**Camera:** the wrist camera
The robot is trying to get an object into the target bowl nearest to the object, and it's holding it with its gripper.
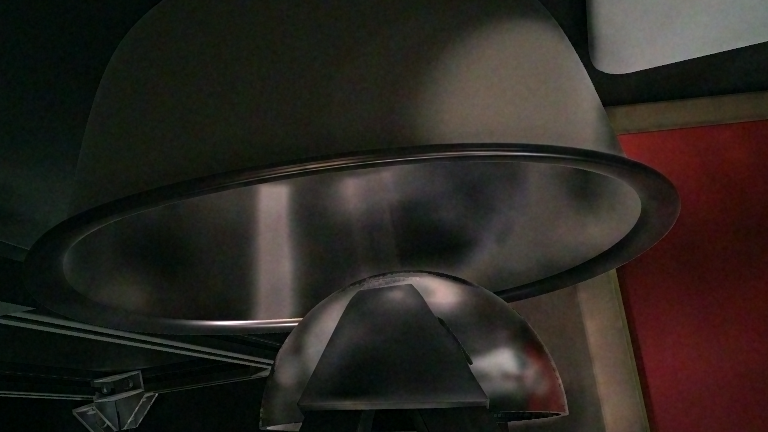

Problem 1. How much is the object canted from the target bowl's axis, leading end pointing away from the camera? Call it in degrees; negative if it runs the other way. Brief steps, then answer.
If it were straight, the object would be seen about 77° from end-on
It's seen about 77° from end-on
Its tail end leans 77 - 77 = 0°
Answer: 0

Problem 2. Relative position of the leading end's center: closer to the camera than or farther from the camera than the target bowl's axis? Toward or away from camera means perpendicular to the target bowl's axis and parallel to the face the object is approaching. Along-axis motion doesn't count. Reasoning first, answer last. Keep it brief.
Leading end at [405, 278], target bowl at [362, 272]
Gap along the axis ≈ 1.3 mm
Pushed straight in, it lands at [404, 273]
Its miss has a component of 5.6 px farther from the camera
Scale that way ≈ 1.1 px/mm
Offset = 5.6 / 1.1 = 5.1 mm
Answer: Farther

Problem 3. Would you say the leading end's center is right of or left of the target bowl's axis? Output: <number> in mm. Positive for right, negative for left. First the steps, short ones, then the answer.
Leading end at [405, 278], target bowl at [362, 272]
Gap along the axis ≈ 1.3 mm
Pushed straight in, it lands at [404, 273]
Its miss has a component of 42.4 px right
Scale that way ≈ 4.73 px/mm
Offset = 42.4 / 4.73 = 9.0 mm
Answer: 9.0

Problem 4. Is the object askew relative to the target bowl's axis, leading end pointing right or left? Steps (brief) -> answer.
Leading end at [405, 278]
10 mm back along its center line: [408, 325]
If it were straight, that would be at [411, 325]
The difference has a component of 3.6 px left
At about 4.76 px/mm, that's 3.6 / 4.76 = 0.8 mm
Its tail end leans asin(0.8 / 10) = 5° that way, so its leading end points right
Answer: Right
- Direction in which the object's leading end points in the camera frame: [-0.04, -0.95, 0.32]
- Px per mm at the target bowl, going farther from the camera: 1.1
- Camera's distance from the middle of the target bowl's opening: 15.0 cm
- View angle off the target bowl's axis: 76 deg
